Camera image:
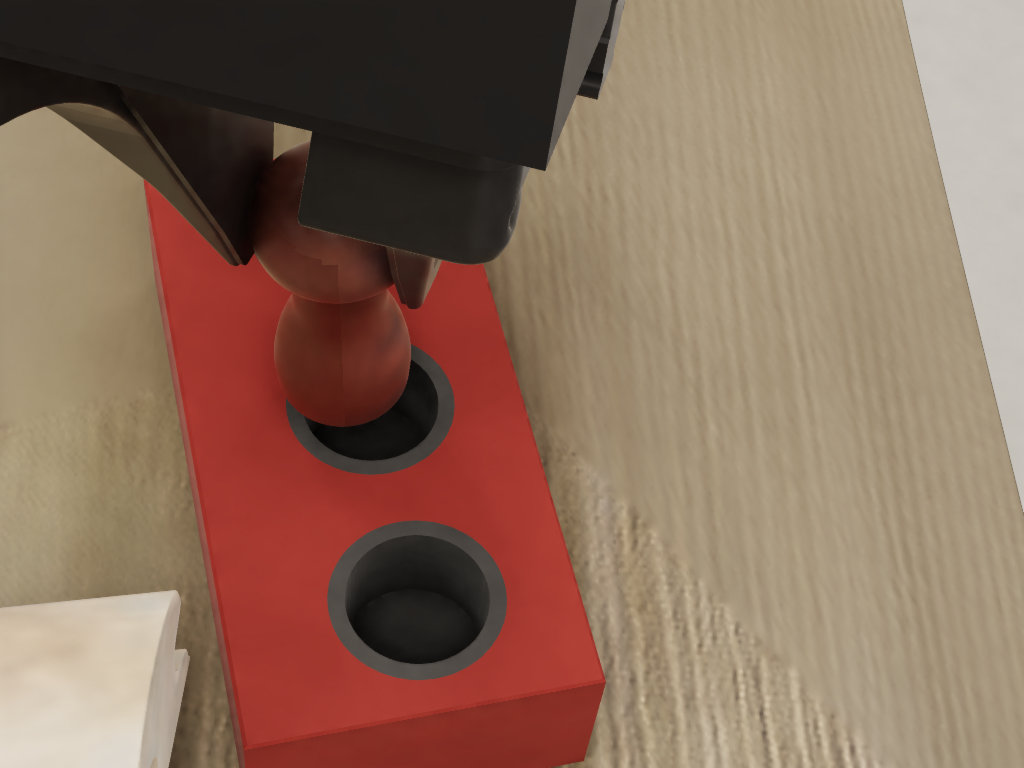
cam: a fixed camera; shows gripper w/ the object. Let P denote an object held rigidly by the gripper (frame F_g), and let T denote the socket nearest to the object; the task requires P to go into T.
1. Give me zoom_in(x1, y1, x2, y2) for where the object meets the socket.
zoom_in(150, 110, 560, 520)
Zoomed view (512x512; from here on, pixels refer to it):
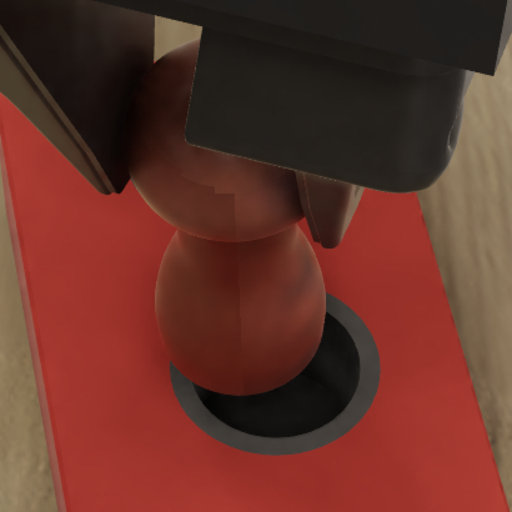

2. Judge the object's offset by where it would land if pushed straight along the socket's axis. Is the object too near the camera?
No

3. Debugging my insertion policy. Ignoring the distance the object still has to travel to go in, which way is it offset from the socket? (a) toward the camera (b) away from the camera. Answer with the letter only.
b

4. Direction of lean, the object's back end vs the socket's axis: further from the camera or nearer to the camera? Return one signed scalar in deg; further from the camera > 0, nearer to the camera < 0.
-6

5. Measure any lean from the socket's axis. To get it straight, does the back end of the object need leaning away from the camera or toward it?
Away from the camera

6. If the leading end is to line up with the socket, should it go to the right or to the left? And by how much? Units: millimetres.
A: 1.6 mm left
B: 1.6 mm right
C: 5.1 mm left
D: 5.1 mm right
D

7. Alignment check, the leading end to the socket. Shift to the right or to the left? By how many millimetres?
right, 5.1 mm

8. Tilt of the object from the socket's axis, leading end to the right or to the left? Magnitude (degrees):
right, 2°

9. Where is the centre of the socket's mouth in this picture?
(275, 365)

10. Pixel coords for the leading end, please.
(241, 325)

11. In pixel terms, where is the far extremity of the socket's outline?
(277, 296)

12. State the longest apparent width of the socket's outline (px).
170 px

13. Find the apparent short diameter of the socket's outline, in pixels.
140 px

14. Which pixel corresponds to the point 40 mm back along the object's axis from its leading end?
(233, 174)

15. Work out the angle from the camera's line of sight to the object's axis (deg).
29°

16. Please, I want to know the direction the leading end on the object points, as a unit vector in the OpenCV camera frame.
[-0.05, 0.48, 0.87]

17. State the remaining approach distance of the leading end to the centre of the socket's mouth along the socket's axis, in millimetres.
8.2 mm

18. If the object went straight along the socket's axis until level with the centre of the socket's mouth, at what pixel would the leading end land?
(241, 357)

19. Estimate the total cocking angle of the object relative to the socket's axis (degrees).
6°
